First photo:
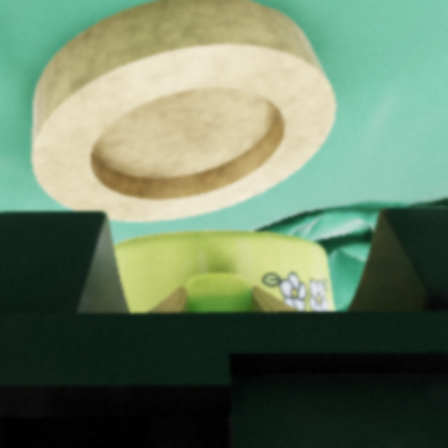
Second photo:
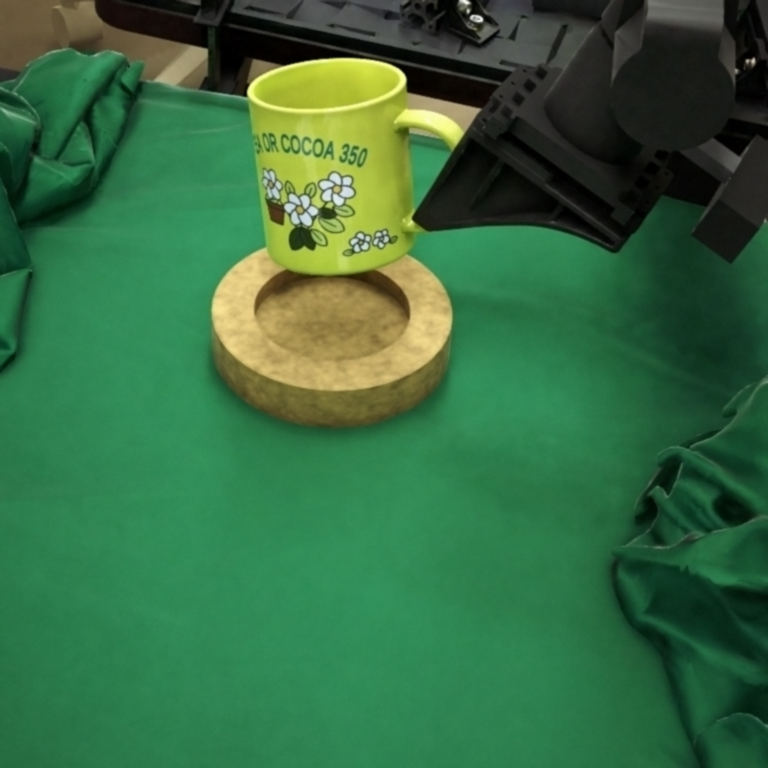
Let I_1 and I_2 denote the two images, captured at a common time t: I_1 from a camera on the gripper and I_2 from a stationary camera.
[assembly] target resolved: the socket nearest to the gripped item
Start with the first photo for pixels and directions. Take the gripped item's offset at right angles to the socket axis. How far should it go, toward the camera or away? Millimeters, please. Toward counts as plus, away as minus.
-4.4 mm

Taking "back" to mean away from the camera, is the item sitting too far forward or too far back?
too far forward

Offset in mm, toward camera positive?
4.4 mm

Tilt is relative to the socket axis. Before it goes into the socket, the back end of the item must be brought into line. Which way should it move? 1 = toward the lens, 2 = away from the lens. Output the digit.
1

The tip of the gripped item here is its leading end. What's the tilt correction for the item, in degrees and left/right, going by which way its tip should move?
12° left
